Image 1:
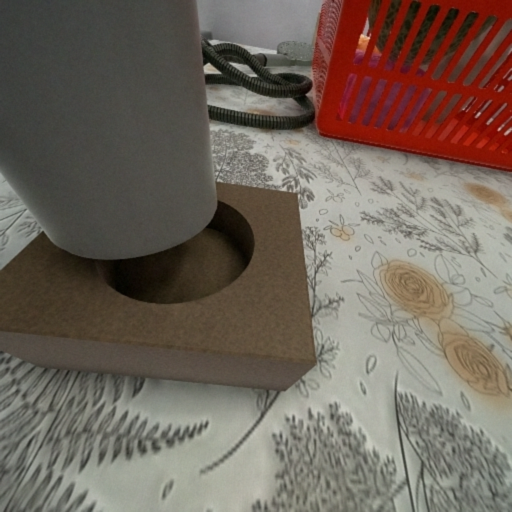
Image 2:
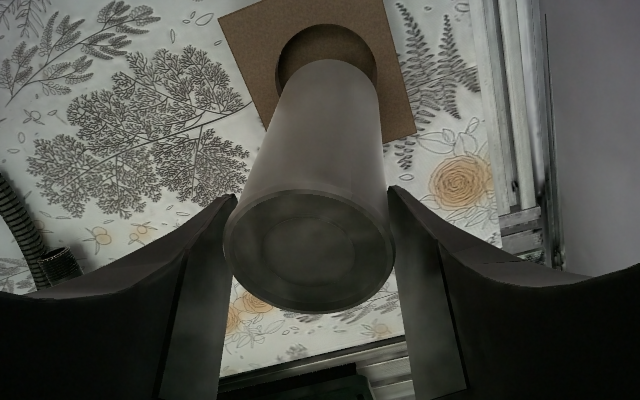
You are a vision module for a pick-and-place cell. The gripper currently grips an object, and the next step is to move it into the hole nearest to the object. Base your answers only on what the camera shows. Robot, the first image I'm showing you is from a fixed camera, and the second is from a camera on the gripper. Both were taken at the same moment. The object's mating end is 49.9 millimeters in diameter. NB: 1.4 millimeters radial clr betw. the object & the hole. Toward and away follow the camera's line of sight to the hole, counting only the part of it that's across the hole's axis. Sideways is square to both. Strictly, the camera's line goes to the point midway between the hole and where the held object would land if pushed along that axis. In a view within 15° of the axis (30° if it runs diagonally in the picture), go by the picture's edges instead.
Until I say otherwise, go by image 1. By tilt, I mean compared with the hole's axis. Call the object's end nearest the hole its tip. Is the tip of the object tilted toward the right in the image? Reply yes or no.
yes

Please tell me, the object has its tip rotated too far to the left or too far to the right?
Too far to the right.

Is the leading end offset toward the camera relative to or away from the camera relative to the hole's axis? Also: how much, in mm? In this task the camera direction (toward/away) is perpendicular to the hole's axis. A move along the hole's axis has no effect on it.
away, 8.4 mm

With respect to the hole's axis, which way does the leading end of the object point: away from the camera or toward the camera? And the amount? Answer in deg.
toward, 9°

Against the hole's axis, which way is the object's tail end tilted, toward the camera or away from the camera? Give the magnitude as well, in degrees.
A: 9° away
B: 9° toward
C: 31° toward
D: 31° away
A
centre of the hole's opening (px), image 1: (180, 237)
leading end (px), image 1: (143, 211)
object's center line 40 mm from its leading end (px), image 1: (84, 48)
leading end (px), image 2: (329, 107)
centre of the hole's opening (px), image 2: (326, 78)
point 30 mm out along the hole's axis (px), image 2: (327, 92)
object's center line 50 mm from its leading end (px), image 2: (322, 154)
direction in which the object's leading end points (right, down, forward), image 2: [0.08, -0.58, 0.81]
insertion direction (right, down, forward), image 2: [-0.01, -0.46, 0.89]
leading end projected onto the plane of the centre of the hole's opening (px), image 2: (329, 103)
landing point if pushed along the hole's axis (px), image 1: (148, 227)

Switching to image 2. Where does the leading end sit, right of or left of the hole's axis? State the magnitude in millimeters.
right, 1.6 mm

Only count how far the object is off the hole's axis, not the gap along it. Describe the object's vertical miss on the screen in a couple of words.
Too far down
